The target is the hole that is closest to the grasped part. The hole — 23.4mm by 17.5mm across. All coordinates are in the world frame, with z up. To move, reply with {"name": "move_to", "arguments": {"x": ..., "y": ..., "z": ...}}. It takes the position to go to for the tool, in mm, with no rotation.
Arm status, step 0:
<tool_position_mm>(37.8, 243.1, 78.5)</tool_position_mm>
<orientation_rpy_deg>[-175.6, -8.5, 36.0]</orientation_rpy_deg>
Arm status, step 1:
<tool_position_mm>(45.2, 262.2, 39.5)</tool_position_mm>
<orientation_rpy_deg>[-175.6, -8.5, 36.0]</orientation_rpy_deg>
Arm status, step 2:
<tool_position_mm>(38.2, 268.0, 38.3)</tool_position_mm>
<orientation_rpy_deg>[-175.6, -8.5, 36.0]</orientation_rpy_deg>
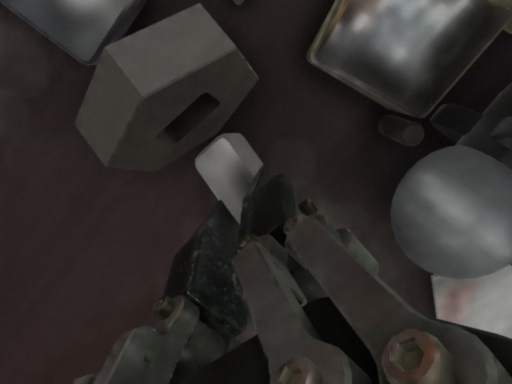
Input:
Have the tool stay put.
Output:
{"name": "move_to", "arguments": {"x": 38.2, "y": 268.0, "z": 38.3}}
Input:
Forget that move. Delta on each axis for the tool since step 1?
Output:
(-7.0, 5.8, -1.2)
